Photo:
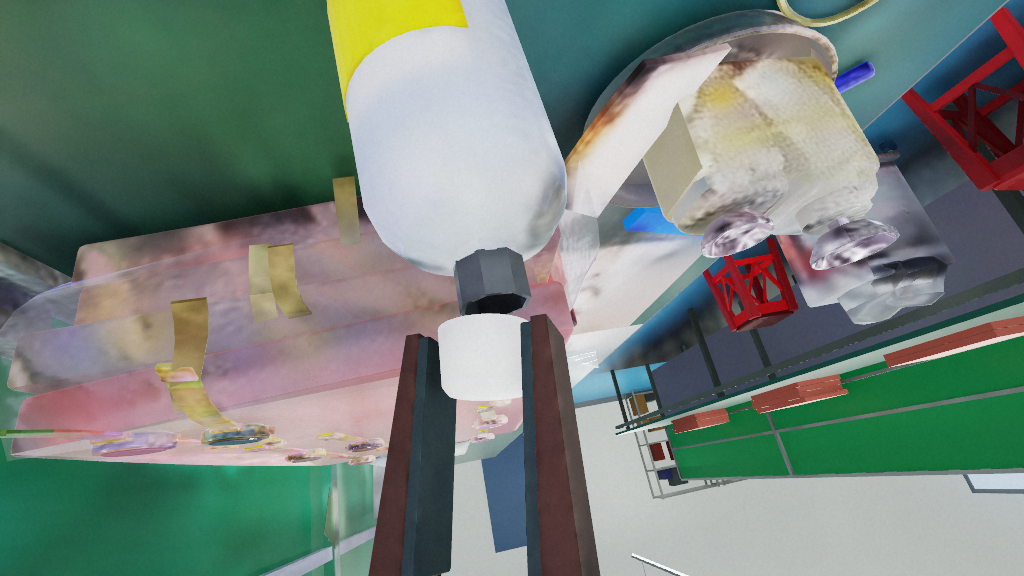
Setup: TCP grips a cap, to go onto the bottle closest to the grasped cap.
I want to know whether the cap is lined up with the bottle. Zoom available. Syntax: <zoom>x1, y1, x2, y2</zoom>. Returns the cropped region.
<zoom>390, 240, 550, 400</zoom>
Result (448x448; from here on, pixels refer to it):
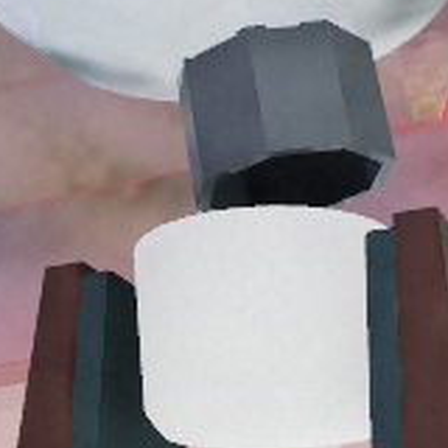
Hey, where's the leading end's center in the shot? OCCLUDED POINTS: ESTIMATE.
[266, 251]
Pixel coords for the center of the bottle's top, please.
[294, 186]
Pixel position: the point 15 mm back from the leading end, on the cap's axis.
[271, 391]
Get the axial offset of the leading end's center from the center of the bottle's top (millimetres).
8.5 mm
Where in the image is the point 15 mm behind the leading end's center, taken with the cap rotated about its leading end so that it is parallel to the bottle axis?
[291, 389]
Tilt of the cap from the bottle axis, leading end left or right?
right
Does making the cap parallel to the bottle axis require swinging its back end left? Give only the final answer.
no
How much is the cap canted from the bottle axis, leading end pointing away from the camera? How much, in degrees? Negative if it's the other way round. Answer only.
1
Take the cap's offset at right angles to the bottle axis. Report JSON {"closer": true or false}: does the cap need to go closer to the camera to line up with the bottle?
{"closer": false}
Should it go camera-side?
No.
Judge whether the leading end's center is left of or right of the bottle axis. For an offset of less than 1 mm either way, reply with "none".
left
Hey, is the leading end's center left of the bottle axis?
yes
